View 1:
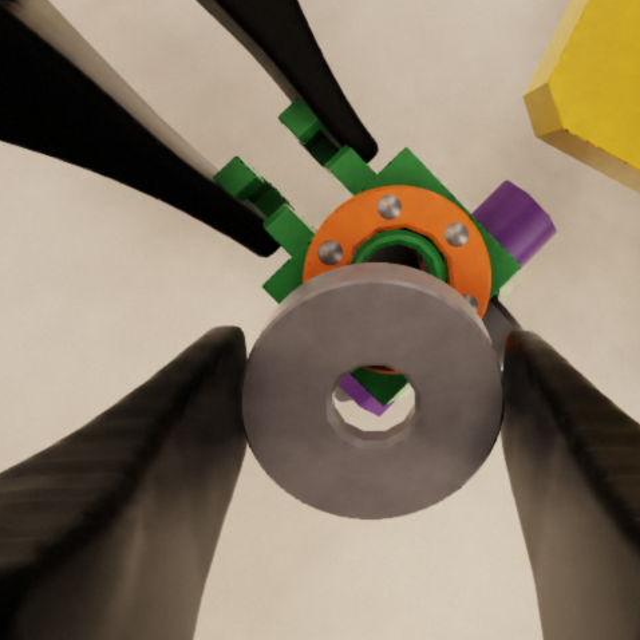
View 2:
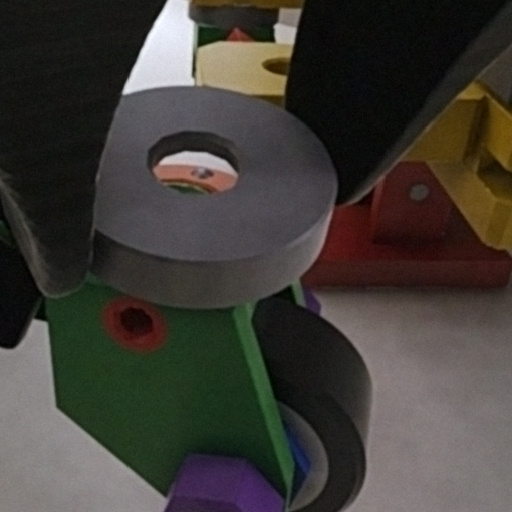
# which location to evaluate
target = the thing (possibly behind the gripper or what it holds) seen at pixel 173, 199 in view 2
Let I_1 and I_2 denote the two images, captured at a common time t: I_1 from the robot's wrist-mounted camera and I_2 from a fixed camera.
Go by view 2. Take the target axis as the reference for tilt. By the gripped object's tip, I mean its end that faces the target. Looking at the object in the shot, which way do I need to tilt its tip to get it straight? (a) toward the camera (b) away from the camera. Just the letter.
a

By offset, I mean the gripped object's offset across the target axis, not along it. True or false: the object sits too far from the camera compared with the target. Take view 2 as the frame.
False

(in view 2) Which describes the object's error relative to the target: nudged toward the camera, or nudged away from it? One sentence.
It's nudged toward the camera.

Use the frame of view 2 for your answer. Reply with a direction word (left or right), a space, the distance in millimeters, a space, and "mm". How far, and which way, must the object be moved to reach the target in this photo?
left 4 mm

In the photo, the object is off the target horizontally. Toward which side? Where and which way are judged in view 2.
The right side

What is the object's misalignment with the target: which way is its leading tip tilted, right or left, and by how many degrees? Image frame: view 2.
Left, 2 degrees
